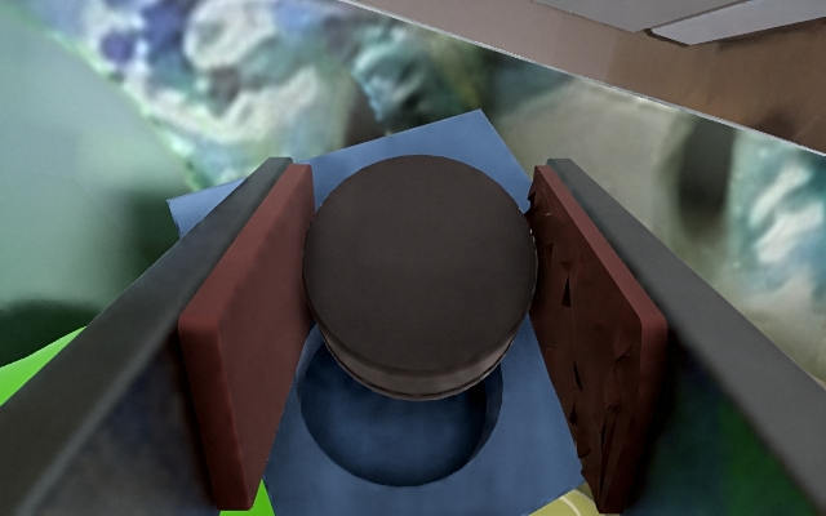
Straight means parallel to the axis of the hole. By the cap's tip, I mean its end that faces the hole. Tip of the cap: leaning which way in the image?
Right
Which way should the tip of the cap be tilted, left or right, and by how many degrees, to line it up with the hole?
Left, 4 degrees
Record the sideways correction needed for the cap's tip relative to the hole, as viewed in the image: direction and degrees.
Left, 4°
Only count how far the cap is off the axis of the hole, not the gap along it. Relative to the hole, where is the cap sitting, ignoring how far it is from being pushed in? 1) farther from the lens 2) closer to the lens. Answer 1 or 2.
1
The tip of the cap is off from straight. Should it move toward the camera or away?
toward
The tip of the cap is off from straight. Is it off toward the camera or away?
away
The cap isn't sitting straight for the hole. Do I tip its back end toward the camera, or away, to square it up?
Away
